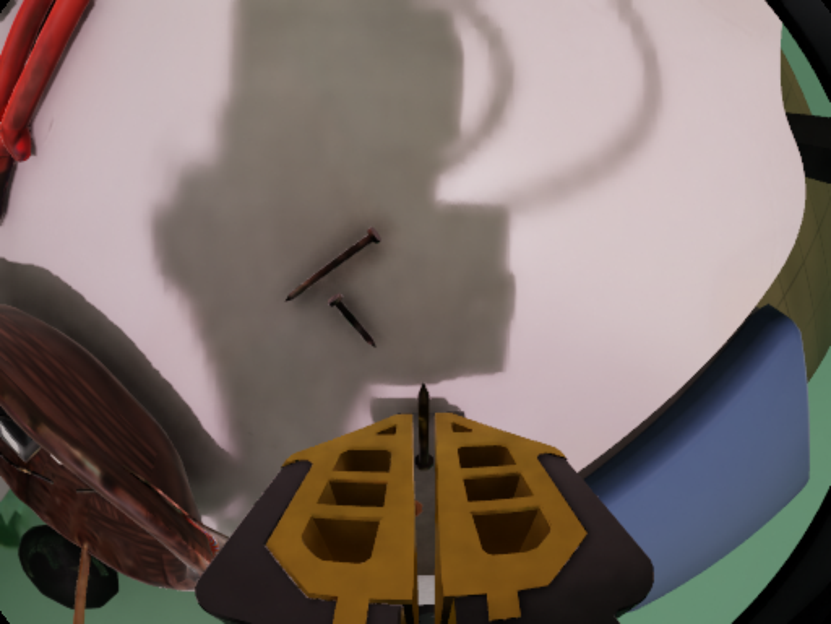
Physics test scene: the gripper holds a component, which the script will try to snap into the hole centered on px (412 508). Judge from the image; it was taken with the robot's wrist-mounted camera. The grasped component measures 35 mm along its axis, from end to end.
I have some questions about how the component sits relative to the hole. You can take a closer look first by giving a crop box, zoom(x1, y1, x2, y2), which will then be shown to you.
zoom(280, 370, 490, 580)
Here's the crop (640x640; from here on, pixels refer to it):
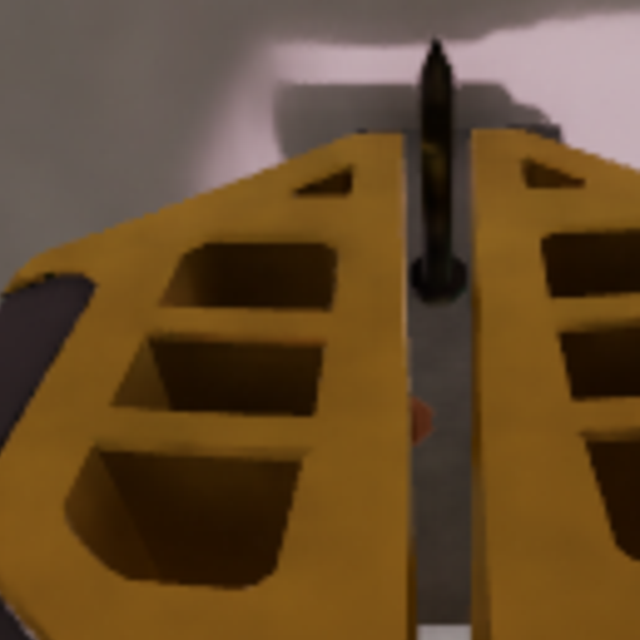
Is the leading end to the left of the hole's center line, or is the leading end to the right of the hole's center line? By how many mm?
Right, 4.3 mm
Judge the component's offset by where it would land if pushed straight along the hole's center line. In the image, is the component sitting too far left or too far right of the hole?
Right
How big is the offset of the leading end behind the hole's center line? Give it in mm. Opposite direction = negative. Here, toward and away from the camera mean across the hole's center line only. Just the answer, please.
3.4
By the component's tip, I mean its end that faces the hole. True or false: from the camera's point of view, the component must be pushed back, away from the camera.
False
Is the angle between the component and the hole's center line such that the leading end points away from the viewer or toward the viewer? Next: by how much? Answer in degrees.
Away, 7 deg
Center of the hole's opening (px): (401, 420)
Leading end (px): (437, 282)
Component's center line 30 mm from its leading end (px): (436, 80)
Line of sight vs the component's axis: 33 deg
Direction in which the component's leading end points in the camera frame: [0.02, 0.84, 0.54]
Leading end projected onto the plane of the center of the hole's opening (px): (438, 395)
